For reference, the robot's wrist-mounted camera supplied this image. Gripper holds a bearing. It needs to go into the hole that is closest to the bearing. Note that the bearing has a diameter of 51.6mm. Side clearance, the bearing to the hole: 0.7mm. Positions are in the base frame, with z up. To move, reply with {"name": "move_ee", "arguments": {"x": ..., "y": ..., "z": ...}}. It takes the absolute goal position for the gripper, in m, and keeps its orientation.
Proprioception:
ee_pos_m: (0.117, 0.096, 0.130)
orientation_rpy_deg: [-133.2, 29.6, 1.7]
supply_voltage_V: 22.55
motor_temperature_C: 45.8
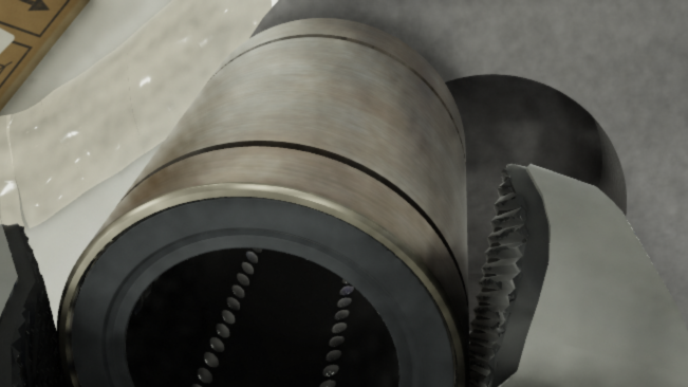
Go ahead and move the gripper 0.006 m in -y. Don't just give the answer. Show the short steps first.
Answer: Now at (0.117, 0.096, 0.130)
Move by (0.000, -0.006, 0.000)
x: 0.117 + 0.000 = 0.117
y: 0.096 - 0.006 = 0.090
z: 0.130 + 0.000 = 0.130
So: {"name": "move_ee", "arguments": {"x": 0.117, "y": 0.090, "z": 0.130}}
